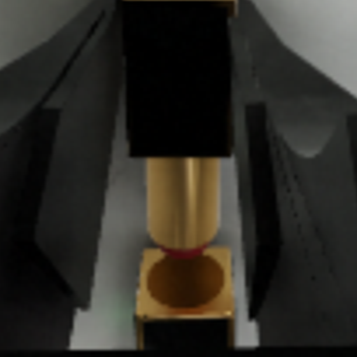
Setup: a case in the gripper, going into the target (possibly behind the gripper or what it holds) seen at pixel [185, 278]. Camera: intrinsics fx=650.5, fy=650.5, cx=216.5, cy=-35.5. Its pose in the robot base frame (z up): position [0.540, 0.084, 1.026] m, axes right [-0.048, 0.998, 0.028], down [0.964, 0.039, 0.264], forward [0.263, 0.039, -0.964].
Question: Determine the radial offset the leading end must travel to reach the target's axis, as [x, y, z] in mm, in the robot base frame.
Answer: [0.0, 0.4, 3.1]
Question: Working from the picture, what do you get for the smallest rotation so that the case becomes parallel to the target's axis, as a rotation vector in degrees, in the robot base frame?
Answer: [0, -2, 1]
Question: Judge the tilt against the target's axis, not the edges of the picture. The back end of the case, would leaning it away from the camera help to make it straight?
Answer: Yes
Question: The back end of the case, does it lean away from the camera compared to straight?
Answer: No
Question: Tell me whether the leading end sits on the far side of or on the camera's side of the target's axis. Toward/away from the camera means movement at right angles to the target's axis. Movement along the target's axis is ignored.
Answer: far side
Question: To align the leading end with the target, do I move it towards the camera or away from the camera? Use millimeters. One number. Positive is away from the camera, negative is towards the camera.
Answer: -3.1
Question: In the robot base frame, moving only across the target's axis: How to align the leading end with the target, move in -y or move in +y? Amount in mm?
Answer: 0.4 mm +y
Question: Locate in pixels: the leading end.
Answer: (183, 242)
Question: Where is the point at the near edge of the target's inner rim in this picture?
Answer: (186, 309)
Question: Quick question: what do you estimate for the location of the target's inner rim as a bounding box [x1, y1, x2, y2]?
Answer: [146, 251, 225, 309]
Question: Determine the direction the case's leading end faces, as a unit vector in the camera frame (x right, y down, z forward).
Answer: [-0.01, 0.95, 0.30]
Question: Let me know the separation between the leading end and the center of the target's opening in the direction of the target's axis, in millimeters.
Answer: 7.9
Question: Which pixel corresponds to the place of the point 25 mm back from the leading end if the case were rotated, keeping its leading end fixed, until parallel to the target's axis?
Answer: (180, 152)
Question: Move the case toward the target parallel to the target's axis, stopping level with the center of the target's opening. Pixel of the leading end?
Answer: (184, 269)
